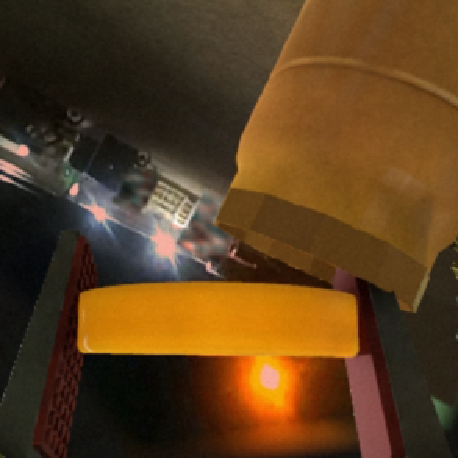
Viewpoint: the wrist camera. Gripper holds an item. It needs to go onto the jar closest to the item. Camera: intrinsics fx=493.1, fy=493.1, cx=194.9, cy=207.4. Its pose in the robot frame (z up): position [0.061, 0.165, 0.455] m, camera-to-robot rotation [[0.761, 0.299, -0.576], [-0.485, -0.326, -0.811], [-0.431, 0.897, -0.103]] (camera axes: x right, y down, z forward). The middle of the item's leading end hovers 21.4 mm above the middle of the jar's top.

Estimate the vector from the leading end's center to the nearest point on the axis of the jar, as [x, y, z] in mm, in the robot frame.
[9.5, -28.0, 0.0]
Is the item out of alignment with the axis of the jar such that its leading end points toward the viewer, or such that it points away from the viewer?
Away
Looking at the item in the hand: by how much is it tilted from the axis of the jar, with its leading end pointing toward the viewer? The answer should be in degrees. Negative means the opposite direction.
-7
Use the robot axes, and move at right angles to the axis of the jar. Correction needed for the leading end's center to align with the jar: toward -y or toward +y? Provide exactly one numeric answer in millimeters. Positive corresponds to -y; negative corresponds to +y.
28.0
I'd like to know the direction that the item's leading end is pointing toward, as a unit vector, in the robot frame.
[-0.44, 0.08, -0.90]
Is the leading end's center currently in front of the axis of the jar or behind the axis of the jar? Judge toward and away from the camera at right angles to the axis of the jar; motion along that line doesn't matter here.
In front
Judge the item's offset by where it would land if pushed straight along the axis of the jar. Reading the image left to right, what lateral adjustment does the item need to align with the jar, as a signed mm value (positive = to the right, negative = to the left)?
+20.2 mm
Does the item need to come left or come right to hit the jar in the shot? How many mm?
Right, 20.2 mm
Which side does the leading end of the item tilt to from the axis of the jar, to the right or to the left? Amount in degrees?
Left, 25°
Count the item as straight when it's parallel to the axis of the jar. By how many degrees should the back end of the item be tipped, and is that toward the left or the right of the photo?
25°, toward the left.
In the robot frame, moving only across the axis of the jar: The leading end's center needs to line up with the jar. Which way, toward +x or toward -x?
+x
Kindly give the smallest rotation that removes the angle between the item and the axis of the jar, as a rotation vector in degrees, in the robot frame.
[-4, -26, 0]
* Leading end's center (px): [216, 300]
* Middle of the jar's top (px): [307, 266]
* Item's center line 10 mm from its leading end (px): [216, 337]
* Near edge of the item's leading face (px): [201, 282]
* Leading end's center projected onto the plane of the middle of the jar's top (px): [248, 232]
